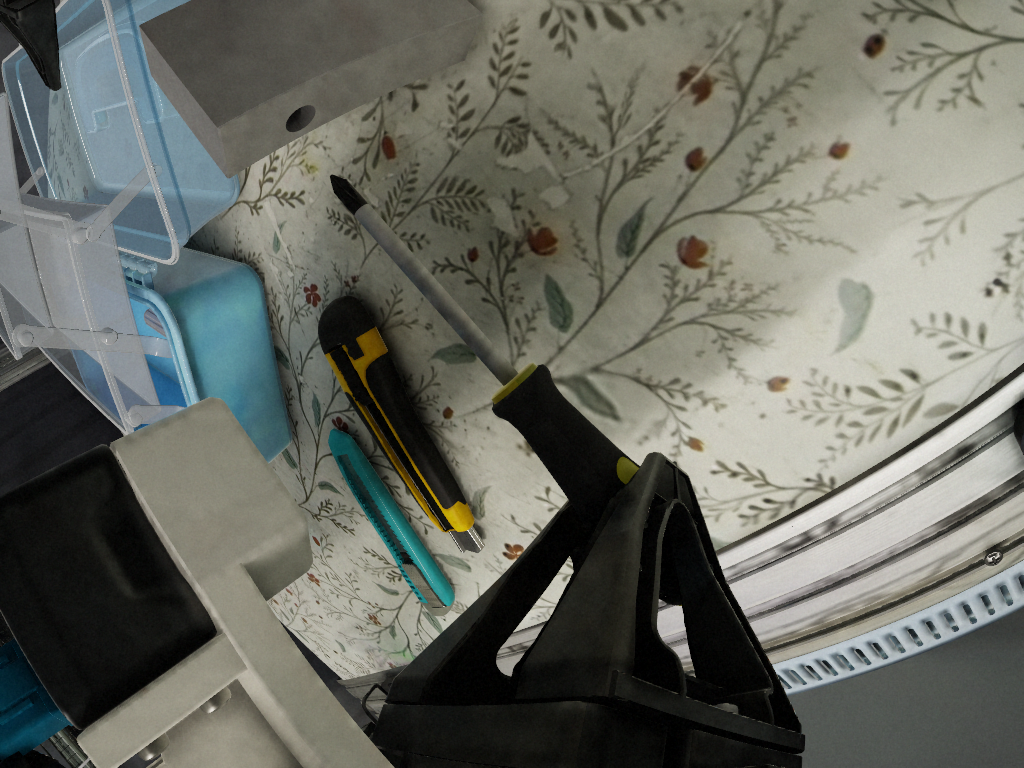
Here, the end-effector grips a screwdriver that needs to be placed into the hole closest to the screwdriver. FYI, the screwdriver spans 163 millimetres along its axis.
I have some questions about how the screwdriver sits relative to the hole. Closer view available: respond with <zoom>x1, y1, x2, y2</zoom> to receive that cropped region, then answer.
<zoom>200, 90, 400, 290</zoom>
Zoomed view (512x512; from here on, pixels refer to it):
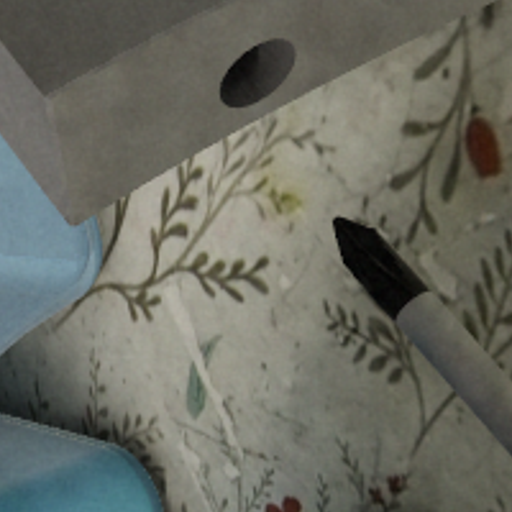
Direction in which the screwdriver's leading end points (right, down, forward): [-0.66, -0.75, -0.07]
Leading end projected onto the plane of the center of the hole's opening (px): (223, 91)
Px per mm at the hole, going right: 8.6
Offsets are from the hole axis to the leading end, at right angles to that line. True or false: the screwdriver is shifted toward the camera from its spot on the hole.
True
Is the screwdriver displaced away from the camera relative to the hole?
No
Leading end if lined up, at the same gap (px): (371, 199)
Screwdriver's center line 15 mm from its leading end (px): (416, 310)
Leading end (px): (336, 219)
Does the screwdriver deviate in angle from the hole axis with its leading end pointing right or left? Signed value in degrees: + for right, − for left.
0
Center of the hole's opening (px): (258, 73)
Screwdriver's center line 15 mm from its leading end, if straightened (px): (416, 310)
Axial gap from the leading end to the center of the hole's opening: 23.6 mm
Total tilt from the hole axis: 1 degree
